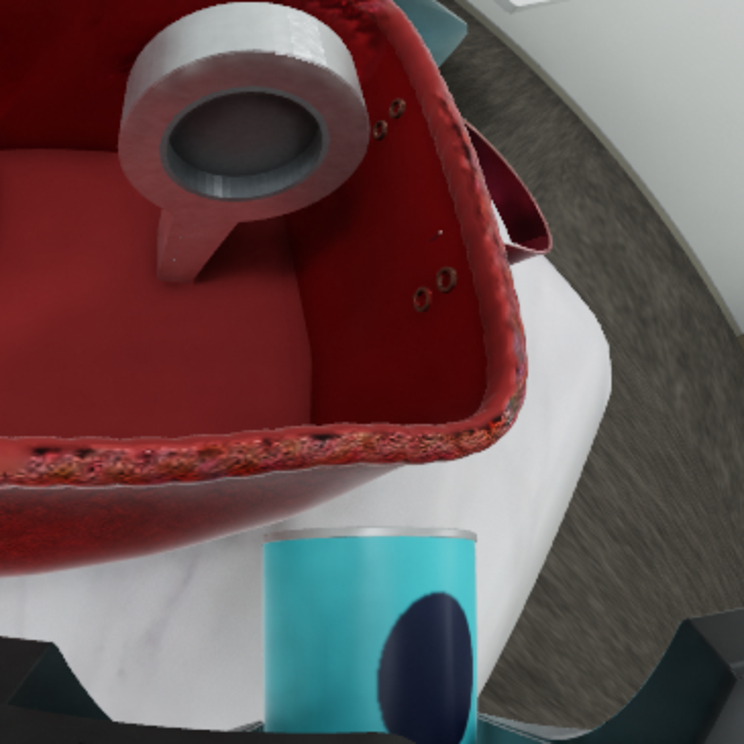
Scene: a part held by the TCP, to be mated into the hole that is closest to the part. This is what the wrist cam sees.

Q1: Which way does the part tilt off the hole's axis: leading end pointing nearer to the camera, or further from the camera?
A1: Further
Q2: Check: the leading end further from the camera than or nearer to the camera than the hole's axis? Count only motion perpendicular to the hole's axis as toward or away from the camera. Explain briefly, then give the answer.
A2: Leading end at (369, 537), hole at (244, 149)
Gap along the axis ≈ 161.4 mm
Pushed straight in, it lands at (304, 126)
Its miss has a component of 15.7 px nearer to the camera
Scale that way ≈ 1.65 px/mm
Offset = 15.7 / 1.65 = 9.5 mm
Answer: Nearer
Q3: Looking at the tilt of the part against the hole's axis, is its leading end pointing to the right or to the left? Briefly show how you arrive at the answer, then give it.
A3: Leading end at (369, 537)
50 mm back along its center line: (370, 705)
If it were straight, that would be at (393, 701)
The difference has a component of 23.9 px to the left
At about 3.38 px/mm, that's 23.9 / 3.38 = 7.1 mm
Its tail end leans asin(7.1 / 50) = 8° that way, so its leading end points to the right
Answer: Right
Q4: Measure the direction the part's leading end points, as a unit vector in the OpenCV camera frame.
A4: [-0.01, -0.98, 0.20]
